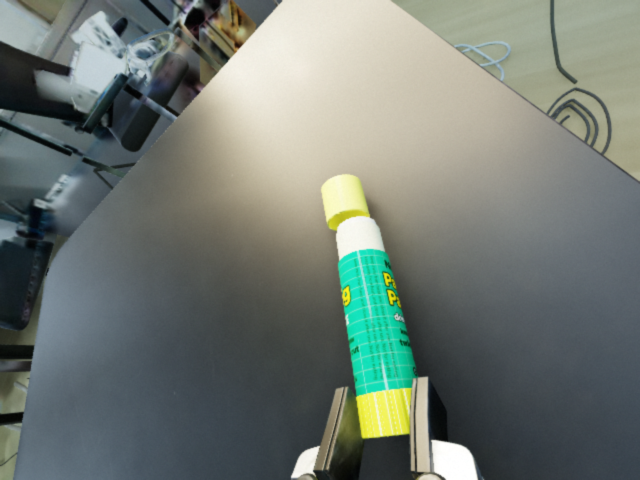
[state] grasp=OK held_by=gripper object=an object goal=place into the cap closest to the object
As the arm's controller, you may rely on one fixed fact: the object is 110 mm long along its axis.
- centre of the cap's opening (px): (348, 221)
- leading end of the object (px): (356, 227)
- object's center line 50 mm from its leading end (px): (371, 303)
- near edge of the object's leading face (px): (354, 216)
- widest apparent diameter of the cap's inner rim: 40 px
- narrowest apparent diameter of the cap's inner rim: 19 px
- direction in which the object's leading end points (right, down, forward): [-0.09, -0.84, 0.54]
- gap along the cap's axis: 0.0153 m
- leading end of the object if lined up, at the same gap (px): (352, 240)
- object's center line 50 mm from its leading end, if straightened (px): (374, 306)
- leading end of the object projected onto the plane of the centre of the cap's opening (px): (351, 207)
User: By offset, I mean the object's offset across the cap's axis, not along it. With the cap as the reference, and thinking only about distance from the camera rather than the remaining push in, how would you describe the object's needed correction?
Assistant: Further from the camera
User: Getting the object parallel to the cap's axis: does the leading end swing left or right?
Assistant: left
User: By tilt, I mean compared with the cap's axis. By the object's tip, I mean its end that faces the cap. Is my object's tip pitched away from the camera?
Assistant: Yes.
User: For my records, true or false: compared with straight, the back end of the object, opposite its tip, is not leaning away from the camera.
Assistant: True
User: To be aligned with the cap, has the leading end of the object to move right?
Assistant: no
